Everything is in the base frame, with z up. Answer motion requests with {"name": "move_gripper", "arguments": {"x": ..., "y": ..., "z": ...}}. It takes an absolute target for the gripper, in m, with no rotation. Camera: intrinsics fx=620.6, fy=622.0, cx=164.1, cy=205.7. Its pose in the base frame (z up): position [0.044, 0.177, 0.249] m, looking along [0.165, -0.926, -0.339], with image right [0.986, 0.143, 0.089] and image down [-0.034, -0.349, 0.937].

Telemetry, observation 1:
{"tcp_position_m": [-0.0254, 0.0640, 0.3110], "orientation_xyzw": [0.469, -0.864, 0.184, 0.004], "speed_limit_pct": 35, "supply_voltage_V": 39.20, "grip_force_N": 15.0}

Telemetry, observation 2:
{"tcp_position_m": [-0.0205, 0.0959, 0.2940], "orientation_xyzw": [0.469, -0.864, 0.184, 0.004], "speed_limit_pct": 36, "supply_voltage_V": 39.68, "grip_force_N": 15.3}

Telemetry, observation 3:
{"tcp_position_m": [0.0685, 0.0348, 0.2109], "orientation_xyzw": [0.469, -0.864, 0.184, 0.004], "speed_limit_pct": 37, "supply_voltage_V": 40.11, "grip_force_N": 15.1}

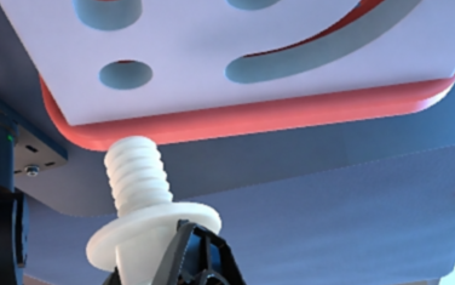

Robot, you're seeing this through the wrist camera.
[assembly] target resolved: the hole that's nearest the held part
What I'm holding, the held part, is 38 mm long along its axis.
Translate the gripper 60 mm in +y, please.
{"name": "move_gripper", "arguments": {"x": 0.0685, "y": 0.0948, "z": 0.2109}}
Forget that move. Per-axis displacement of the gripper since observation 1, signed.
[0.0939, -0.0292, -0.1001]
